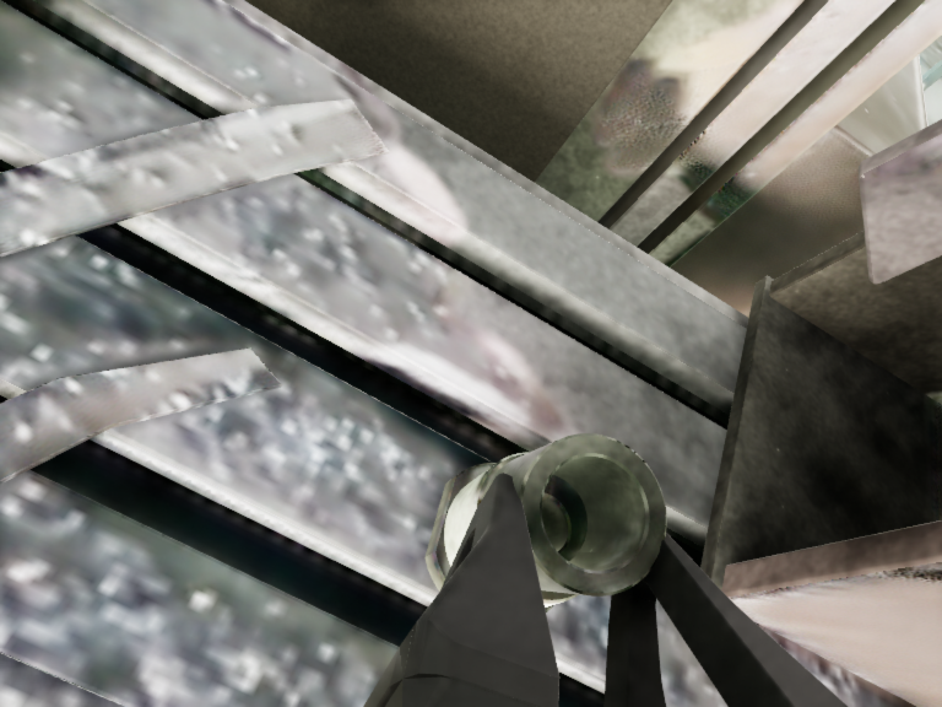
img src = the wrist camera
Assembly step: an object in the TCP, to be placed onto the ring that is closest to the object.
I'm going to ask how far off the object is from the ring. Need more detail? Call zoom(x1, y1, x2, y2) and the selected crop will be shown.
zoom(390, 400, 660, 670)
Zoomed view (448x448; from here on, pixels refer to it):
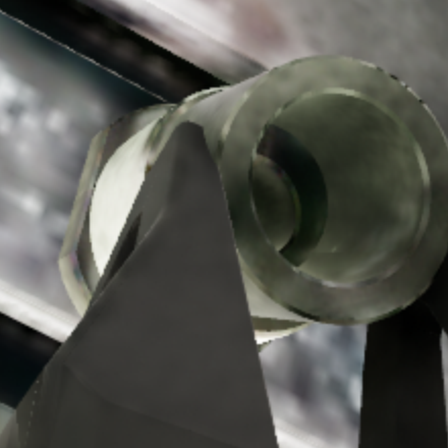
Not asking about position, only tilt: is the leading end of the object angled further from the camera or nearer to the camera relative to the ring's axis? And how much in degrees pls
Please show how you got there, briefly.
If it were straight, the object would be seen about 34° from end-on
It's seen about 20° from end-on
Its tail end leans 34 - 20 = 14° nearer to the camera, so its leading end points further from the camera
Answer: further, 14°
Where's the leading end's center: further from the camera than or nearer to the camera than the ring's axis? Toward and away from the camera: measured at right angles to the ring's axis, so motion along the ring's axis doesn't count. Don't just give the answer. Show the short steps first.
Leading end at (253, 199), ring at (254, 204)
Gap along the axis ≈ 6.9 mm
Pushed straight on, it lands at (232, 210)
Its miss has a component of 22.3 px nearer to the camera
Scale that way ≈ 5.26 px/mm
Offset = 22.3 / 5.26 = 4.2 mm
Answer: nearer
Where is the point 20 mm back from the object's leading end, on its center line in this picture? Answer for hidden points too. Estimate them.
(303, 191)
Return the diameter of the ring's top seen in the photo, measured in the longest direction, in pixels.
259 px
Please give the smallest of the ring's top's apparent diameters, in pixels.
209 px
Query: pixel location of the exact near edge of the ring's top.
(155, 257)
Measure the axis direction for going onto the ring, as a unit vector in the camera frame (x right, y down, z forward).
[-0.41, 0.45, 0.79]
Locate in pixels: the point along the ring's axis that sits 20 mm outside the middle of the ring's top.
(321, 169)
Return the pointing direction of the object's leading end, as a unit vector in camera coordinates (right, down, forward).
[-0.25, 0.27, 0.93]
